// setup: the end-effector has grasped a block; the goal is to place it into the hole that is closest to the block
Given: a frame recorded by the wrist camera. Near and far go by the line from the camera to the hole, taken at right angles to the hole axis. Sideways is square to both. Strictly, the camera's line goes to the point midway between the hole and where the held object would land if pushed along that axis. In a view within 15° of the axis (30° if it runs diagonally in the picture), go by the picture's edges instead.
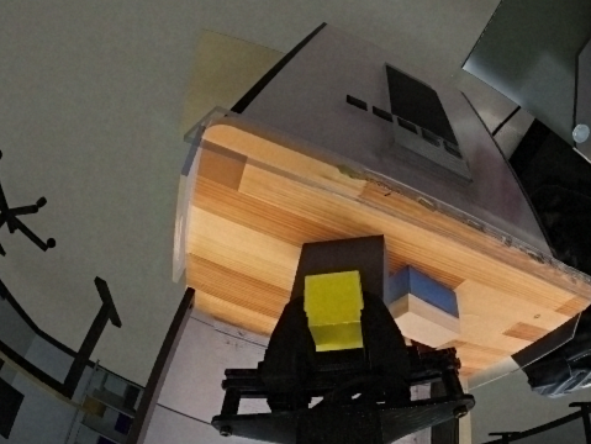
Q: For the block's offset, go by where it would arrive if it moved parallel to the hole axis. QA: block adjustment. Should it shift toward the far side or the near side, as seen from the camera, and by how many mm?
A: Far side, 4.9 mm

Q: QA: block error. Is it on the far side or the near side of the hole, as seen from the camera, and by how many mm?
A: Near side, 4.9 mm

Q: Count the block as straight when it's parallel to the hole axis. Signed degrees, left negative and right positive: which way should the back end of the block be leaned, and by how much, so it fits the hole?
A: -7°

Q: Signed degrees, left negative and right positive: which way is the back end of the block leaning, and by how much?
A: +7°

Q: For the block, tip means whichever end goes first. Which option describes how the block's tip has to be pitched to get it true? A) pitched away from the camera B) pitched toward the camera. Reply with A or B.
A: B

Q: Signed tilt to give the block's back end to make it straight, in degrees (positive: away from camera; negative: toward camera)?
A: +5°

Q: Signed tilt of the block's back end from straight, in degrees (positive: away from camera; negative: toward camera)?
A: -5°

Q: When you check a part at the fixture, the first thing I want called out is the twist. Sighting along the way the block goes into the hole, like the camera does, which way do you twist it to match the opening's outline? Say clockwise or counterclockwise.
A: clockwise

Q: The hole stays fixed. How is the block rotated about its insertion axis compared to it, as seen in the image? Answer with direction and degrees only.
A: counterclockwise 8 degrees

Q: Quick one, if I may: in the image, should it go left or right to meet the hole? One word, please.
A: left

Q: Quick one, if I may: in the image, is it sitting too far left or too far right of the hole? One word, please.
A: right

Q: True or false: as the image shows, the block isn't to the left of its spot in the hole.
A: True
